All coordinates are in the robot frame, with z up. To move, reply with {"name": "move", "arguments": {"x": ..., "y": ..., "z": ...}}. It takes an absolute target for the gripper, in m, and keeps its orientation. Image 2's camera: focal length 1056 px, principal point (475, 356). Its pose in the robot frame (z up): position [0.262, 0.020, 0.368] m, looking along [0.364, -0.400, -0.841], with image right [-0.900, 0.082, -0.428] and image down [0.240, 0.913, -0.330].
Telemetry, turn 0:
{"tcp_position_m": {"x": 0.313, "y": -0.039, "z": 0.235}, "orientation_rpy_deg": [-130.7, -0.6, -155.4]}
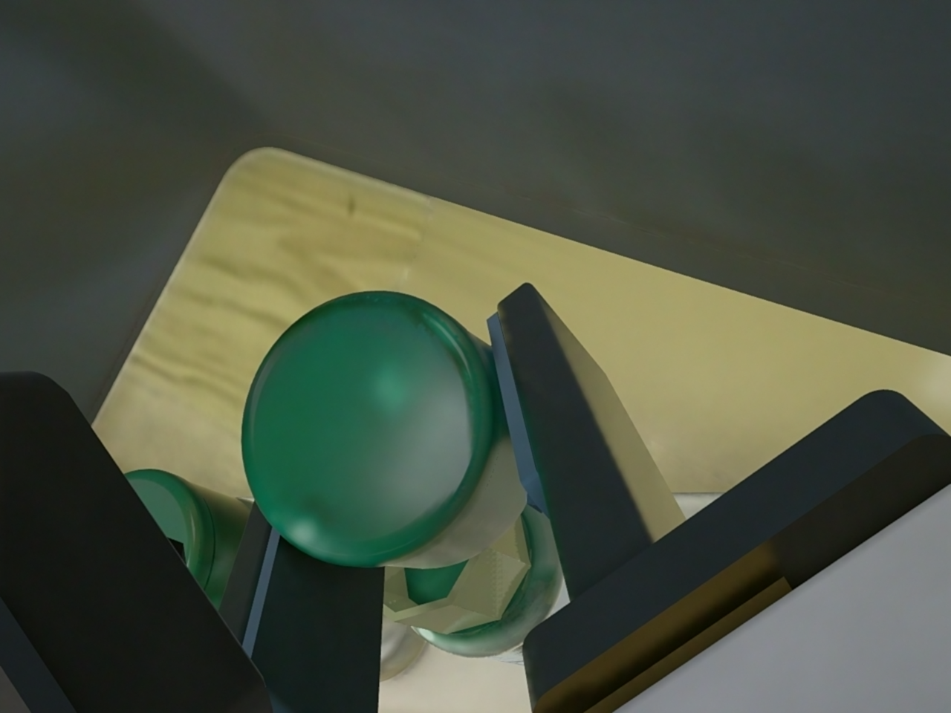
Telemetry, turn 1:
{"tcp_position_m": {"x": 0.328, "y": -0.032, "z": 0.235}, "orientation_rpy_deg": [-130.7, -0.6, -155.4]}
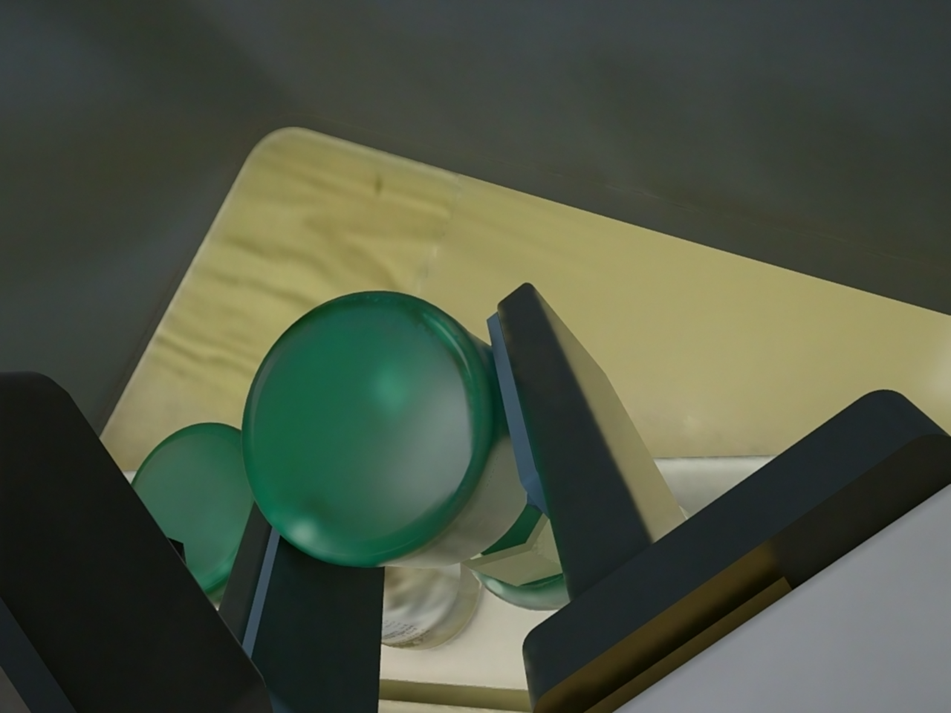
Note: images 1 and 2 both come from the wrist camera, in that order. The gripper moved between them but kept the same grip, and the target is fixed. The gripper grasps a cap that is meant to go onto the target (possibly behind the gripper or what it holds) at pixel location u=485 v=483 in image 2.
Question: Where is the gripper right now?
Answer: {"x": 0.328, "y": -0.032, "z": 0.235}
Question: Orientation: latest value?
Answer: [-130.7, -0.6, -155.4]
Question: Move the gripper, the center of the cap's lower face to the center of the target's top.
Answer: {"name": "move", "arguments": {"x": 0.332, "y": -0.034, "z": 0.206}}
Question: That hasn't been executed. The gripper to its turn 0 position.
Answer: {"name": "move", "arguments": {"x": 0.313, "y": -0.039, "z": 0.235}}
